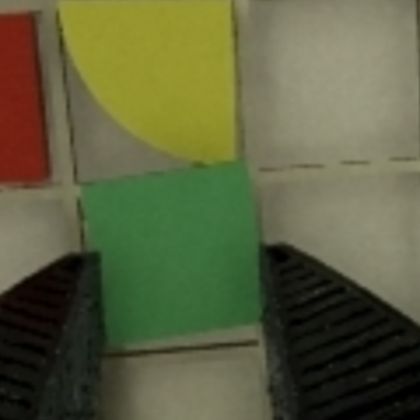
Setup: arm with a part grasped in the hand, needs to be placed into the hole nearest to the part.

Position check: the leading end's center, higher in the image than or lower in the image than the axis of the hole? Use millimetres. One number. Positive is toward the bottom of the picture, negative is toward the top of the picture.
-4

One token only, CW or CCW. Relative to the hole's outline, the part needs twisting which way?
CW

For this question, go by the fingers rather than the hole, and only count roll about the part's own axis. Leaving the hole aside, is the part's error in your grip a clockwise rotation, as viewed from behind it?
No
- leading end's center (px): (178, 249)
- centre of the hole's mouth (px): (169, 273)
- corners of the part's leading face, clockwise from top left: (84, 182), (246, 158), (269, 314), (113, 339)
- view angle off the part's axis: 10°
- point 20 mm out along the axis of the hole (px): (163, 302)
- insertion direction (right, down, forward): [-0.08, -0.18, 0.98]
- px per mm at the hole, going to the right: 6.0
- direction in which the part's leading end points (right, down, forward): [-0.06, -0.16, 0.99]

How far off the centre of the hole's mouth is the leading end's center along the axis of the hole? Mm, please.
Unclear when looking along the axis: roughly 0 to 8 mm. A look from the side would help.
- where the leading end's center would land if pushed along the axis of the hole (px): (179, 247)
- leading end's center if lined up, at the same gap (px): (169, 275)
